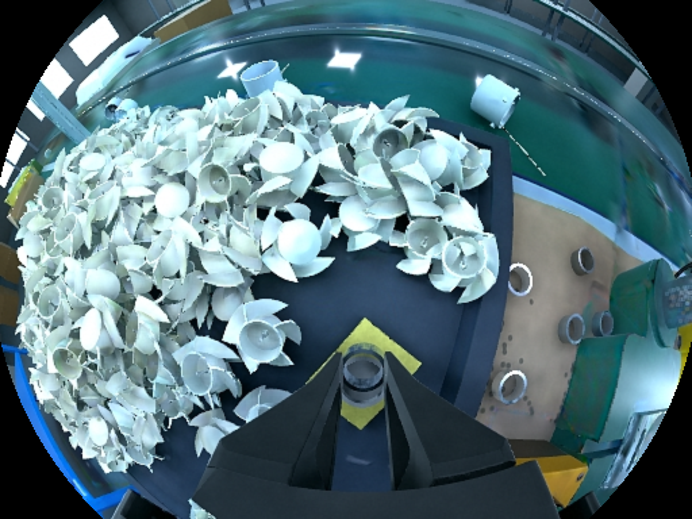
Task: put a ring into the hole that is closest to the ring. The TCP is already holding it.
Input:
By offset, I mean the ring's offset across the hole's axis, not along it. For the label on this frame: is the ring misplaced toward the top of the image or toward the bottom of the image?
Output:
Top
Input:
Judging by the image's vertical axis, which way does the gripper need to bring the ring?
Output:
Down
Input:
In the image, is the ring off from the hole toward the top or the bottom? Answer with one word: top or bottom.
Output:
top
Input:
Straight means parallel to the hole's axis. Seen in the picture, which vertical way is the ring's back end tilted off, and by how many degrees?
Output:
Down, 15°
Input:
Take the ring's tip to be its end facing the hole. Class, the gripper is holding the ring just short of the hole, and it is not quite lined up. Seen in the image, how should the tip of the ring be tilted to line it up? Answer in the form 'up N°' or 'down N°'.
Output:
down 15°
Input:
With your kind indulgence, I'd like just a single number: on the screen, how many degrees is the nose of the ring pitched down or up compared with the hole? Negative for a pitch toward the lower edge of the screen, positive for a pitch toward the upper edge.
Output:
+15°
